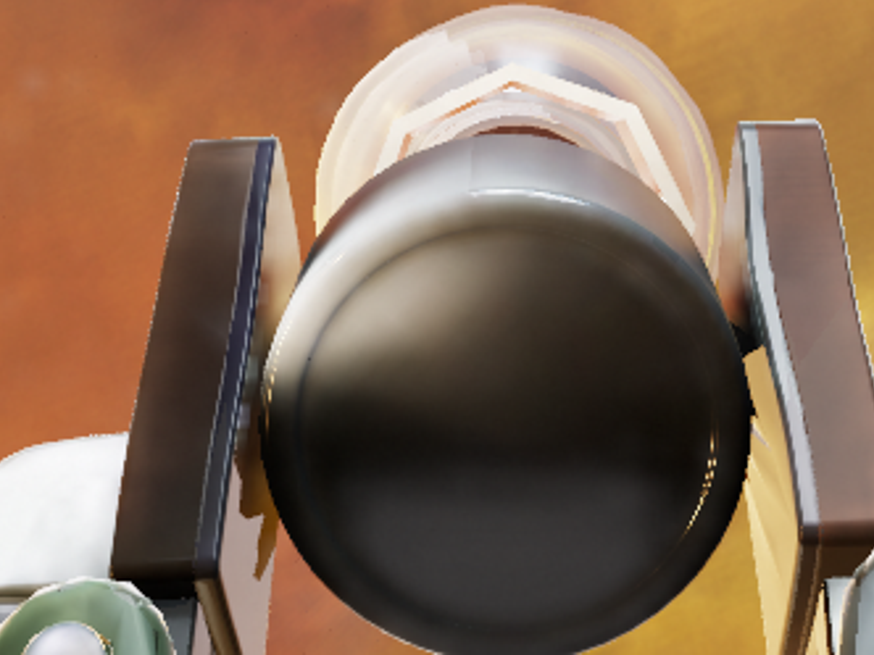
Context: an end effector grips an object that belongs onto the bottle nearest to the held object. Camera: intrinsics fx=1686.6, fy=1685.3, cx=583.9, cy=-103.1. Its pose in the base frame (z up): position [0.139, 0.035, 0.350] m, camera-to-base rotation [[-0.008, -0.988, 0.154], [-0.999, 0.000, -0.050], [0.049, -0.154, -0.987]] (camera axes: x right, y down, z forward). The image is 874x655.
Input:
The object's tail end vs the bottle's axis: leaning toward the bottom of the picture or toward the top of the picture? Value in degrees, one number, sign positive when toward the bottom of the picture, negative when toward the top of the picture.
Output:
15

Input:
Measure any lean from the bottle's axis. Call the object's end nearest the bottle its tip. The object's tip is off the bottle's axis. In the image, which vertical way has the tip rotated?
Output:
Up

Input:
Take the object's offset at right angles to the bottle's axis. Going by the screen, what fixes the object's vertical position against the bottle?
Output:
Bring it higher

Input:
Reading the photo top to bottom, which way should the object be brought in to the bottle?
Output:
Toward the top

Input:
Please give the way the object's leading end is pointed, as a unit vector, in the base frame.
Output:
[0.26, 0.01, -0.97]
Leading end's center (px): [505, 342]
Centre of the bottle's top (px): [520, 236]
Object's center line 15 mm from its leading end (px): [506, 419]
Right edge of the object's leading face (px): [720, 340]
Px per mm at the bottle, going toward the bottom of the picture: 11.8

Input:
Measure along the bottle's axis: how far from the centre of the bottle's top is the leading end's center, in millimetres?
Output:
Hard to tell when looking along the axis: probably 0 to 15 mm. A side view would settle it.
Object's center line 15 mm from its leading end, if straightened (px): [505, 364]
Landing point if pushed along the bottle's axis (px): [504, 332]
